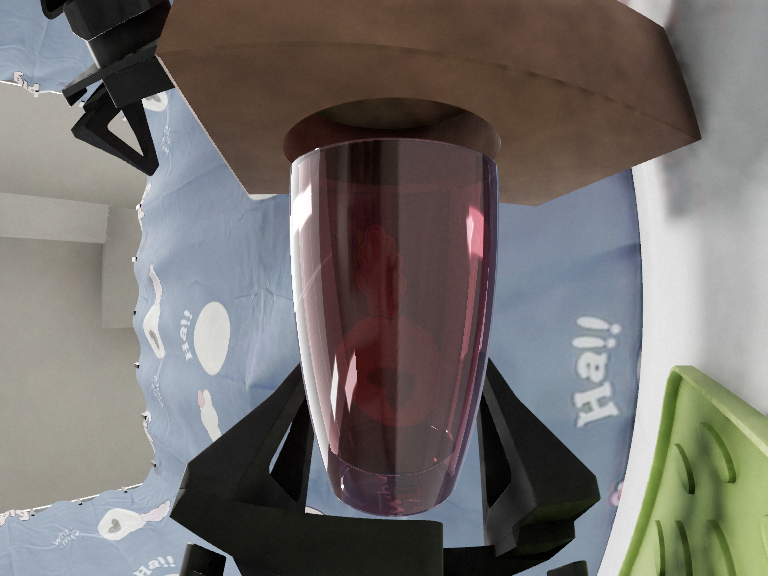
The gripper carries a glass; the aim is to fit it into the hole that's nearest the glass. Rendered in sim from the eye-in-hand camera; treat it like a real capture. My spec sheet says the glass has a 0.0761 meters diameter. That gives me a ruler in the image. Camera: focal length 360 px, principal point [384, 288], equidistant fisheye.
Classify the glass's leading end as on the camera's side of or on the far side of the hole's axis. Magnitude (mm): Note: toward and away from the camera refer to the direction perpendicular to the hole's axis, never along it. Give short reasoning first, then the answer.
Leading end at [394, 172], hole at [391, 153]
Gap along the axis ≈ 6.1 mm
Pushed straight in, it lands at [393, 157]
Its miss has a component of 4.8 px away from the camera
Scale that way ≈ 1.01 px/mm
Offset = 4.8 / 1.01 = 4.8 mm
Answer: Far side, 4.8 mm
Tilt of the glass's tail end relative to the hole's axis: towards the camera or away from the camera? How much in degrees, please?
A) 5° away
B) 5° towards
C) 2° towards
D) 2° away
A
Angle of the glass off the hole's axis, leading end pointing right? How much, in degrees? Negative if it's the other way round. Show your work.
Leading end at [394, 172]
50 mm back along its center line: [394, 307]
If it were straight, that would be at [396, 308]
The difference has a component of 2.0 px left
At about 2.77 px/mm, that's 2.0 / 2.77 = 0.7 mm
Its tail end leans asin(0.7 / 50) = 1° that way, so its leading end points right
Answer: 1
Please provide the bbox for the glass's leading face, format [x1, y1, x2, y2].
[290, 136, 497, 193]
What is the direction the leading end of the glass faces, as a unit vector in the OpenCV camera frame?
[0.00, -1.00, -0.06]
